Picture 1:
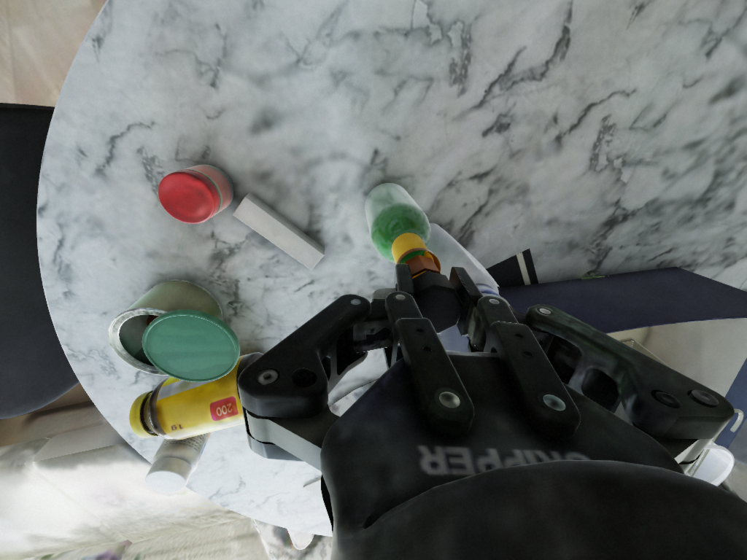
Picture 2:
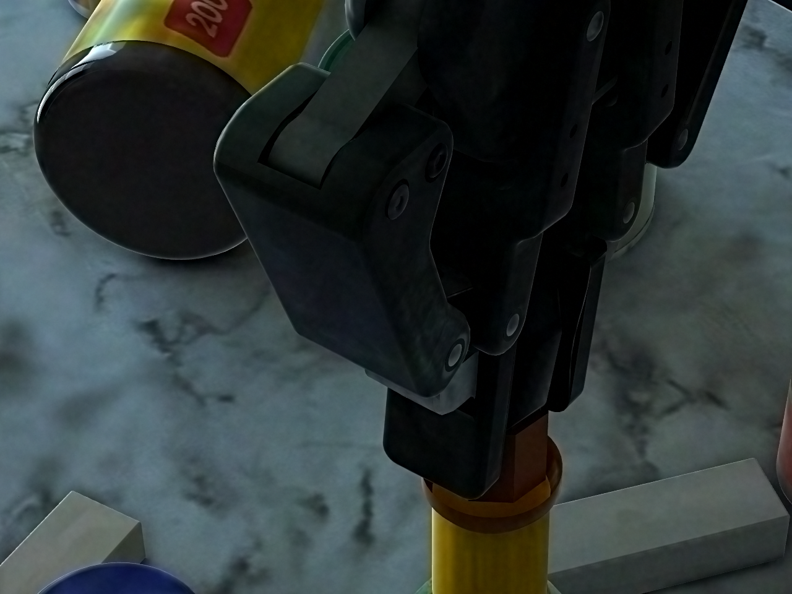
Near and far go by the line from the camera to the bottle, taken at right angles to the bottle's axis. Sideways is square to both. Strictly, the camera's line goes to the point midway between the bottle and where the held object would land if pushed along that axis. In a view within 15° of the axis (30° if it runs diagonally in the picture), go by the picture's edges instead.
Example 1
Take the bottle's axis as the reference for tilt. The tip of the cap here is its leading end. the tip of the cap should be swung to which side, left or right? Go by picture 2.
right
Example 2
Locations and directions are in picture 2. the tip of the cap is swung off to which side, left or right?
left
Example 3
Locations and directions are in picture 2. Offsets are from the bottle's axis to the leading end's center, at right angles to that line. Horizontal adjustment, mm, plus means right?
3.3 mm
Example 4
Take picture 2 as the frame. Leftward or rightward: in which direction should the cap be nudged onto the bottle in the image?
Rightward
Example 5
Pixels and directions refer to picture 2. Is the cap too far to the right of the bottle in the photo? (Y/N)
N
